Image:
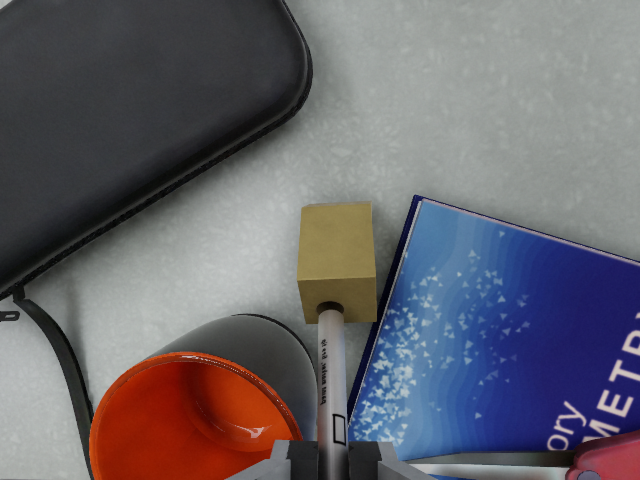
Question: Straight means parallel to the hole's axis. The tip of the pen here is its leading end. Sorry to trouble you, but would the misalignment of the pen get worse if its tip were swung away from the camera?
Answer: Yes
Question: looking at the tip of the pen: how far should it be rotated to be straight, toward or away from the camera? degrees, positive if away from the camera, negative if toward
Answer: -6°
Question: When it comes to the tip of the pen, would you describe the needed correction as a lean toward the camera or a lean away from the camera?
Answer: Toward
